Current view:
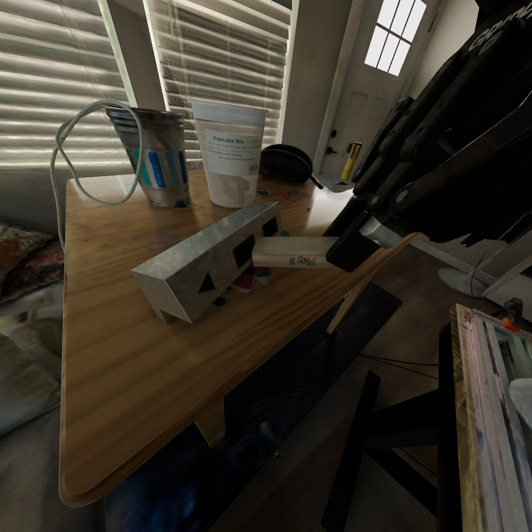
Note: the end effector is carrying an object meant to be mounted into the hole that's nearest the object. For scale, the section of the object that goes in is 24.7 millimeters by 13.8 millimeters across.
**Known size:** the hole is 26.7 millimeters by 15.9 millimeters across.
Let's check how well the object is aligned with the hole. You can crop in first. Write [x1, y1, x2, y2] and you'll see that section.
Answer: [190, 190, 340, 340]
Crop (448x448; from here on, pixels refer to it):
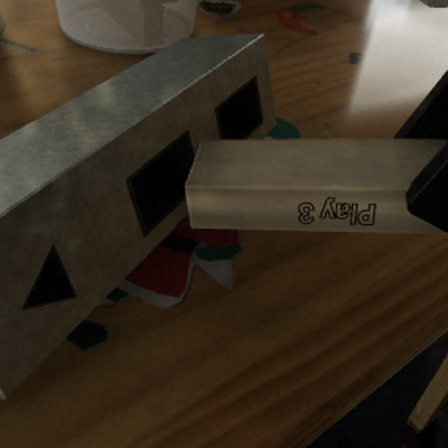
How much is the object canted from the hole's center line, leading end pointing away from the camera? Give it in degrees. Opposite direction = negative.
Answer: -20.7
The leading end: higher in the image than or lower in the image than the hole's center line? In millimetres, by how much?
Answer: Higher, 0.6 mm
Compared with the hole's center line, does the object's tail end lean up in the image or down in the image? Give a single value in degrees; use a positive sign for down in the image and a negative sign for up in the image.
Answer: -5.3
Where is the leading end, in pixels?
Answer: (195, 182)
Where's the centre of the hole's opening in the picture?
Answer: (167, 181)
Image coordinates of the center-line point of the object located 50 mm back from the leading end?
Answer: (384, 184)
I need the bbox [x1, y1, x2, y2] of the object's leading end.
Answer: [183, 138, 206, 229]
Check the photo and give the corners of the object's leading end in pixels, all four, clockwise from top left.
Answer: (201, 138), (206, 179), (190, 229), (183, 185)
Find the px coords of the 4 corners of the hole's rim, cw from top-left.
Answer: (130, 180), (185, 135), (197, 182), (147, 231)
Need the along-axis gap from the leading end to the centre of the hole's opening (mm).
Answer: 9.3 mm
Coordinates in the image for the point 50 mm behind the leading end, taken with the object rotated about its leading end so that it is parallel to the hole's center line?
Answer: (379, 201)
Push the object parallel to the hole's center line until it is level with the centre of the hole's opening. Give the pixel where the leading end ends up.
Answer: (168, 179)
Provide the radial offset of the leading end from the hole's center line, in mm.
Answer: 0.8 mm
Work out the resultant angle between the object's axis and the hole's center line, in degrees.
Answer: 21.3°
